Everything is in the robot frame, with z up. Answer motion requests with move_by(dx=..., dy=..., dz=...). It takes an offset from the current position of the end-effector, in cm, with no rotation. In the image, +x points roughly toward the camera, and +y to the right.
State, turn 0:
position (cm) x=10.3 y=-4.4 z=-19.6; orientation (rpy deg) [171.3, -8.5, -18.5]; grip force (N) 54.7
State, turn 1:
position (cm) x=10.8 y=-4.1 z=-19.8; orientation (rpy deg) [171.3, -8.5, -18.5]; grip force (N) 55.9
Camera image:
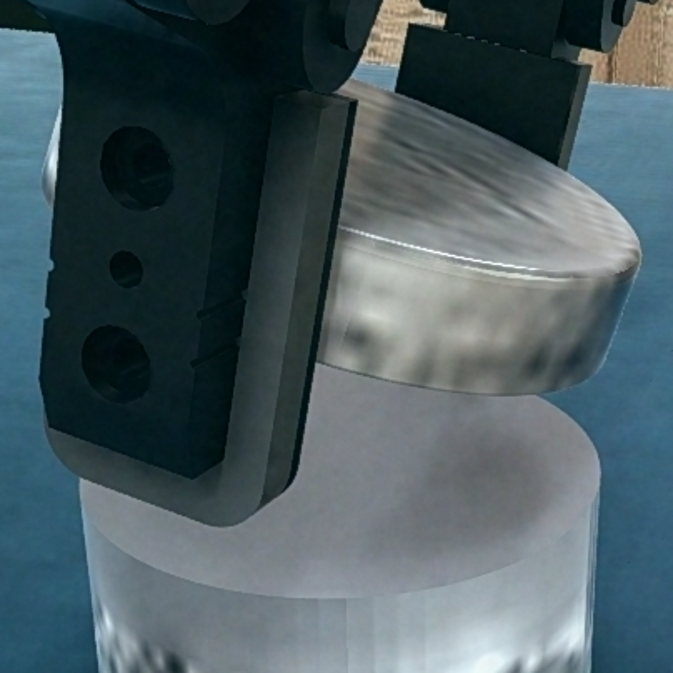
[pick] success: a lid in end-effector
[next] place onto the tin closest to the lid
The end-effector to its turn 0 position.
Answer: move_by(dx=-0.5, dy=-0.3, dz=0.2)
